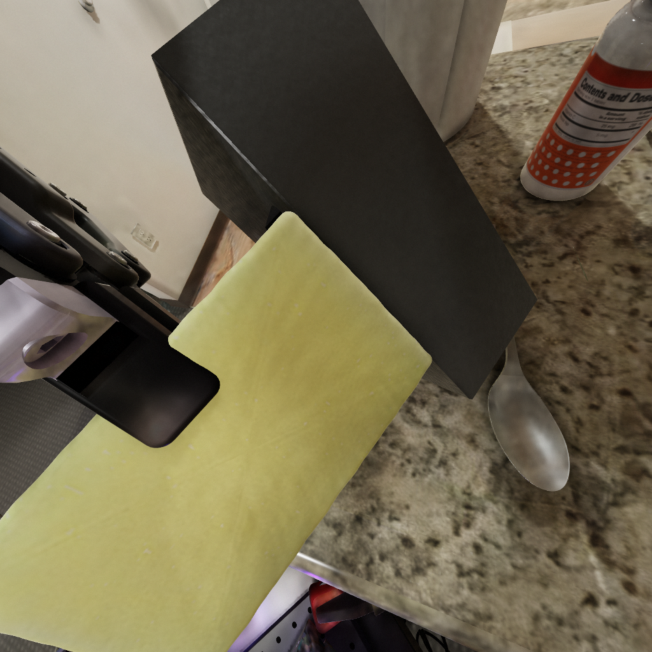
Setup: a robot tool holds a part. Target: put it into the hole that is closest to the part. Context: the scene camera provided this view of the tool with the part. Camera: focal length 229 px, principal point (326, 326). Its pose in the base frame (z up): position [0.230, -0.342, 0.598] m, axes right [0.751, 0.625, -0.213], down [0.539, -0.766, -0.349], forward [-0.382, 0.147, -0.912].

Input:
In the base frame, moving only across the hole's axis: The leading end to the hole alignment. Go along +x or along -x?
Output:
-x
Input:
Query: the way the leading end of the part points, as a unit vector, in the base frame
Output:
[0.00, 1.00, 0.00]
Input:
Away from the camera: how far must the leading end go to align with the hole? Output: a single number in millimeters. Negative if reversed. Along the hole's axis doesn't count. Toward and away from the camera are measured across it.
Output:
13.4
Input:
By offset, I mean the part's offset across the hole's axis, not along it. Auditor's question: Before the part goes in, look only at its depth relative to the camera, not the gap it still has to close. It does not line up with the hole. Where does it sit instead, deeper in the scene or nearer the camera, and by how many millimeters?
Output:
Nearer the camera, 13.4 mm
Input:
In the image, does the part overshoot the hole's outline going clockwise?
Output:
No.
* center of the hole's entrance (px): (337, 286)
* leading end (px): (359, 293)
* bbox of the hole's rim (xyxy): [264, 202, 409, 345]
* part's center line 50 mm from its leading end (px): (264, 409)
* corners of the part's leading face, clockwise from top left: (292, 204), (437, 357), (399, 347), (281, 230)
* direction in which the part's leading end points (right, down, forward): [0.63, -0.77, 0.15]
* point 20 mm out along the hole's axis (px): (306, 323)
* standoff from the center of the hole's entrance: 1.1 mm
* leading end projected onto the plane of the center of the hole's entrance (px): (361, 291)
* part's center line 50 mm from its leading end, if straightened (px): (265, 409)
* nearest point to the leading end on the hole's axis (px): (335, 288)
